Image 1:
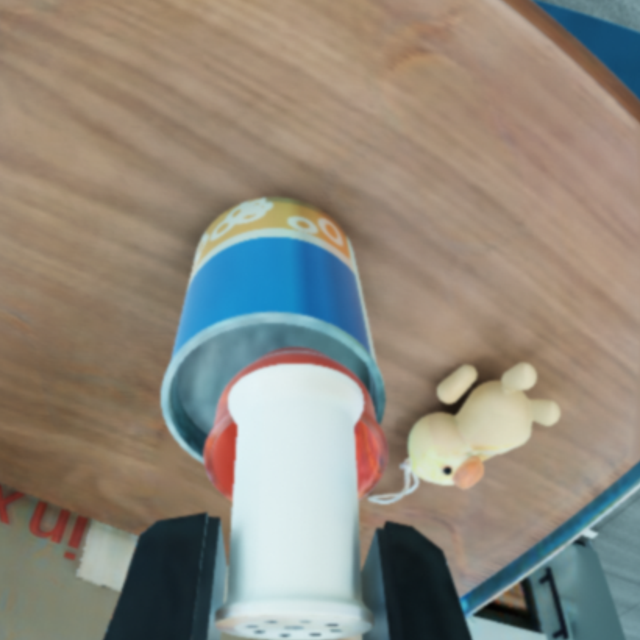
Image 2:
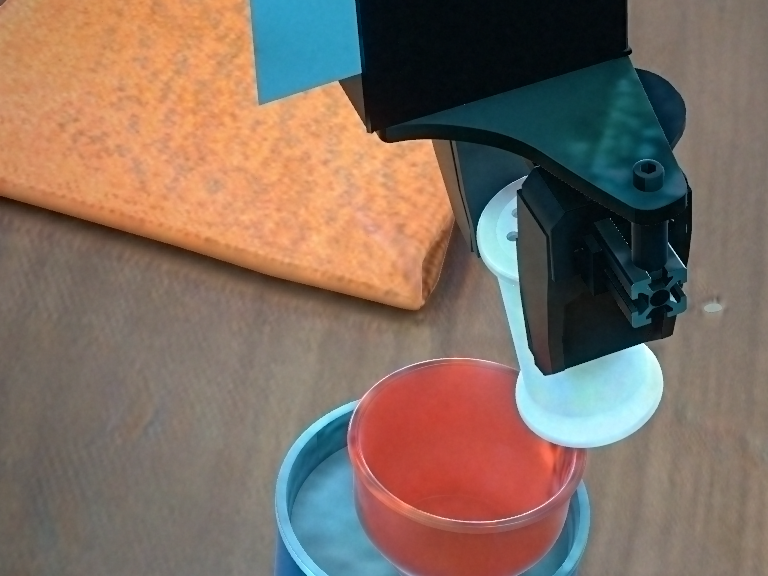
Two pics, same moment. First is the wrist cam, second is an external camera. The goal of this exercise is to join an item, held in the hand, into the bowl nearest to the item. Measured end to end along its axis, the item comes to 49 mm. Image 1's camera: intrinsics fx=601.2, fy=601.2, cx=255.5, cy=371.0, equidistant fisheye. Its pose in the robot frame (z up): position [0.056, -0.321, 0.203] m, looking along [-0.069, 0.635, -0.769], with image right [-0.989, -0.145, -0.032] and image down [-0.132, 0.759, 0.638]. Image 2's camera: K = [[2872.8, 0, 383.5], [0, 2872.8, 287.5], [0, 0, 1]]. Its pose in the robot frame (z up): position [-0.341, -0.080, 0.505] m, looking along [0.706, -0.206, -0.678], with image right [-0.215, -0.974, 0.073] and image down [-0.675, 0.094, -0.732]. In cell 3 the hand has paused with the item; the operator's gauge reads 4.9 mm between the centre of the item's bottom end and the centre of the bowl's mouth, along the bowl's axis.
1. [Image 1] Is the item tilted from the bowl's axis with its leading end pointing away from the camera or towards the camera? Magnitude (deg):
towards, 16 deg
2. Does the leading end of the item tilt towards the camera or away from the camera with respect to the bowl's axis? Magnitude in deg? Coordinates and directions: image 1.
towards, 16 deg
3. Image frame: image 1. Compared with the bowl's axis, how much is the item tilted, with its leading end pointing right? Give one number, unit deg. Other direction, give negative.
+1
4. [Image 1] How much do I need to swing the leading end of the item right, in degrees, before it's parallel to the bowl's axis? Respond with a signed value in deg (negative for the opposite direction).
-1
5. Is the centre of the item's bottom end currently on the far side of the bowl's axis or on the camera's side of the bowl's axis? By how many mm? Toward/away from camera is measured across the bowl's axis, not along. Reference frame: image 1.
camera's side, 26 mm
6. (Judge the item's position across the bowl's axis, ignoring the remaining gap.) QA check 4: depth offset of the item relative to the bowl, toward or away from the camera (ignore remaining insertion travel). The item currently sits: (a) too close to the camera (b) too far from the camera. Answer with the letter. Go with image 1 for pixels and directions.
a
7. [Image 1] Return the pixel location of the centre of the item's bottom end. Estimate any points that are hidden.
[296, 401]
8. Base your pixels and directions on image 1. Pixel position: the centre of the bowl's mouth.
[296, 465]
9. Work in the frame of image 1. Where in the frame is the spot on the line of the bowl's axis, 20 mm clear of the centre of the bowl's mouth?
[297, 529]
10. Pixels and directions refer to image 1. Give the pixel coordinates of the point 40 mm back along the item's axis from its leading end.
[294, 583]
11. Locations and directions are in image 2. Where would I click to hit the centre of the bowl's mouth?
[467, 439]
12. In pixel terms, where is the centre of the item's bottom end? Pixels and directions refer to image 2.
[589, 390]
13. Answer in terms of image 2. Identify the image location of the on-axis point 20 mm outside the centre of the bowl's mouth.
[477, 366]
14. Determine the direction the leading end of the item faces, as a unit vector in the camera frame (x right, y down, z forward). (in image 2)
[0.19, 0.66, 0.73]
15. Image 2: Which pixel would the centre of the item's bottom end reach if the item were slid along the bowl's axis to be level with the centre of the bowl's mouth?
[586, 407]
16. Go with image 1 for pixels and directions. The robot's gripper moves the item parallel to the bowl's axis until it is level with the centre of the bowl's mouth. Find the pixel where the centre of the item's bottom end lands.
[295, 386]
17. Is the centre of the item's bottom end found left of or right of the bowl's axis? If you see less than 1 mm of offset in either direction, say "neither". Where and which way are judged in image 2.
right
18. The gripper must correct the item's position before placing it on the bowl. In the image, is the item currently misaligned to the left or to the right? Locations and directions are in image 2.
To the right
